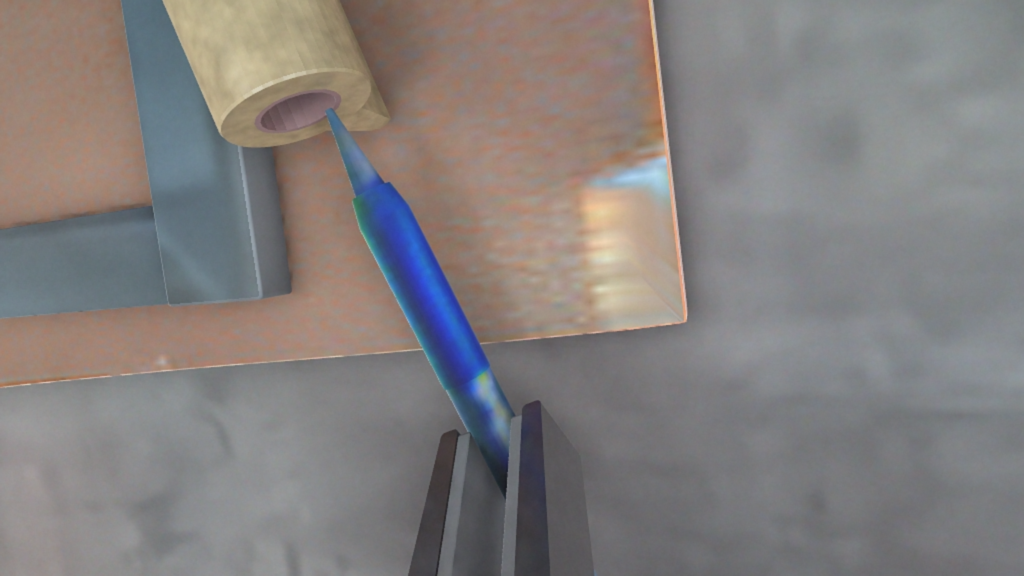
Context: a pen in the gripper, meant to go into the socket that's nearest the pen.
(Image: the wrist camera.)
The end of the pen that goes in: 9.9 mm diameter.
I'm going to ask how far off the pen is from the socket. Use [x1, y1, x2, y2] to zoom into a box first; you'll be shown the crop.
[200, 0, 470, 270]
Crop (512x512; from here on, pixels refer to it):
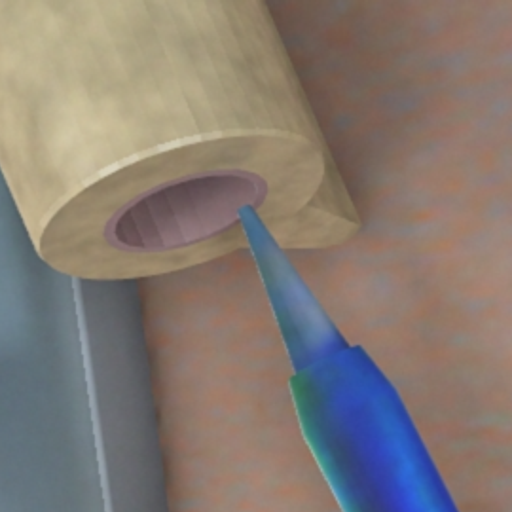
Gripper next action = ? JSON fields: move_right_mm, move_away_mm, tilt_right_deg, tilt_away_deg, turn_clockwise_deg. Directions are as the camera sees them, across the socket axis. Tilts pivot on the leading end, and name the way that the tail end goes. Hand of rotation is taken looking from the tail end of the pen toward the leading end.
{"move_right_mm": -5.6, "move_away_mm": -1.6, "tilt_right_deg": -4, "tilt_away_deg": -7, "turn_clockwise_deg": 0}
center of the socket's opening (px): (188, 212)
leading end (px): (243, 208)
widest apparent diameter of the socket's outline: 148 px
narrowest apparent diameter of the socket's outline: 58 px
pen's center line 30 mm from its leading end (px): (373, 456)
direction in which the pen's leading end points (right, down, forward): [-0.44, -0.89, -0.12]
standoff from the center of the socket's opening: 0.9 mm
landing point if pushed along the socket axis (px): (240, 200)
